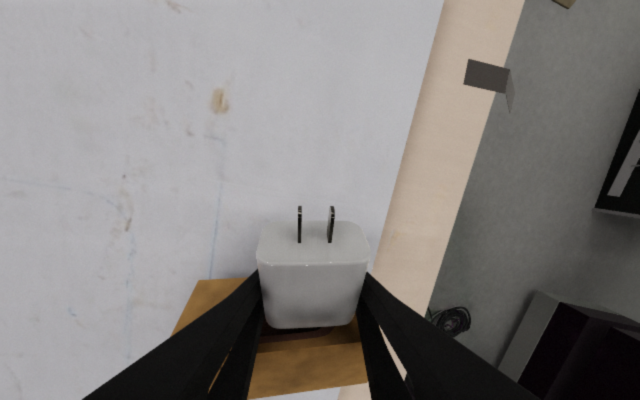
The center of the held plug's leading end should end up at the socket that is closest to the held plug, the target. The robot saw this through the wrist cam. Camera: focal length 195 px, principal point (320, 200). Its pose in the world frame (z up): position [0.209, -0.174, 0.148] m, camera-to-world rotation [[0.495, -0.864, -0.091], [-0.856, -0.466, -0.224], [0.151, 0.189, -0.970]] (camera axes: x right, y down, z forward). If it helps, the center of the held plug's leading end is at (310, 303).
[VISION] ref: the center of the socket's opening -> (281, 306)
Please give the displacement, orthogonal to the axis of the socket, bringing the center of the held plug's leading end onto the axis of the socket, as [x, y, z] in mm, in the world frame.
[-7.1, 14.4, -2.2]

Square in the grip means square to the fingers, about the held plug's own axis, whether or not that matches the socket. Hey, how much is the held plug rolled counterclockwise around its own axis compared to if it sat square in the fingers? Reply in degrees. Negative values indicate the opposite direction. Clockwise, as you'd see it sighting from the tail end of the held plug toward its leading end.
3

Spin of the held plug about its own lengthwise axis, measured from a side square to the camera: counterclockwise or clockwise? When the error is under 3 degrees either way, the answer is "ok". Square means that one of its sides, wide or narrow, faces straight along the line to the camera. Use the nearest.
counterclockwise

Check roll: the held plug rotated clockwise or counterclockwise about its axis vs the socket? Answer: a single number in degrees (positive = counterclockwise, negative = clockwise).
-2

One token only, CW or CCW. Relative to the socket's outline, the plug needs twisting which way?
CCW

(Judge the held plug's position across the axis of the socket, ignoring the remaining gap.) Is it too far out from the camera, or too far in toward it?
Too far in toward the camera, 1.6 mm.

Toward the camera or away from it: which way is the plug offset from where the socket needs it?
Toward

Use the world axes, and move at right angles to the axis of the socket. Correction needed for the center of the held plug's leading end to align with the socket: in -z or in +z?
-z

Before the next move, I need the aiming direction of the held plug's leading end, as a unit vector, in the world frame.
[-0.82, -0.46, -0.35]

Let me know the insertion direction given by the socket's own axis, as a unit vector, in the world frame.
[-0.83, -0.46, -0.31]

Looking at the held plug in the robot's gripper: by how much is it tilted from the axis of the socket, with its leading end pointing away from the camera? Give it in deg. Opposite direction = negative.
2
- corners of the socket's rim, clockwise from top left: (242, 286), (321, 281), (328, 330), (228, 339)
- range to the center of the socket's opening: 13.0 cm
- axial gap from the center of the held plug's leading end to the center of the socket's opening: 4.2 mm
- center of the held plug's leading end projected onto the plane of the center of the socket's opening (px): (309, 307)
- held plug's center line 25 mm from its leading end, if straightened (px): (312, 272)
